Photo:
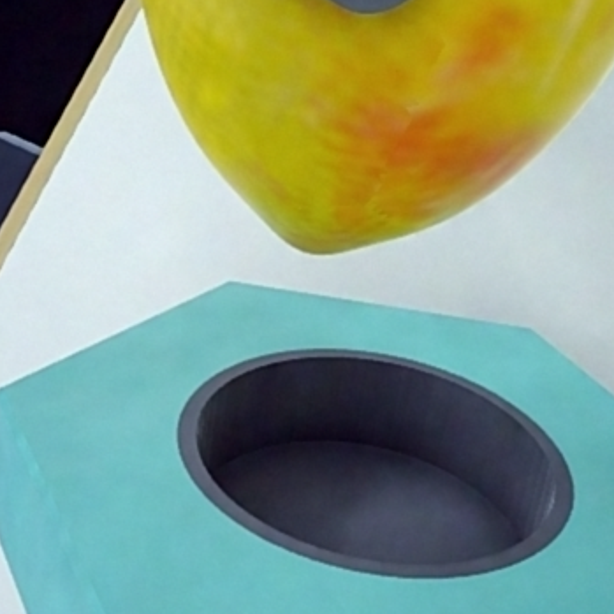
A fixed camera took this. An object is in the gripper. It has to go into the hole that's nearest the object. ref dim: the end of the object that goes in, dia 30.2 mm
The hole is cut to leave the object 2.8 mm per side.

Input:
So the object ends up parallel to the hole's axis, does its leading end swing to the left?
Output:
no
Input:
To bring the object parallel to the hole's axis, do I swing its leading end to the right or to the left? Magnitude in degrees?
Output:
right, 6°
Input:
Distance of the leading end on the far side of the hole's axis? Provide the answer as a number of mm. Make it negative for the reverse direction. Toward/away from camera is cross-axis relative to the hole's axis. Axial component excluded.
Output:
11
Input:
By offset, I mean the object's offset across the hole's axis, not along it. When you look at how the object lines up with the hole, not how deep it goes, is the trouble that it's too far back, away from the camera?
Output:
Yes
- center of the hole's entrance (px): (375, 446)
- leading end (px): (308, 250)
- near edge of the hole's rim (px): (363, 559)
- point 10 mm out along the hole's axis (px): (391, 358)
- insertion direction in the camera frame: [-0.13, 0.91, 0.39]
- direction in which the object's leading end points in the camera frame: [-0.23, 0.89, 0.39]
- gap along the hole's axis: 15 mm
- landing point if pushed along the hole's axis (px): (289, 373)
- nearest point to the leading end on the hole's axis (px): (400, 315)
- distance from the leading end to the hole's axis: 15 mm
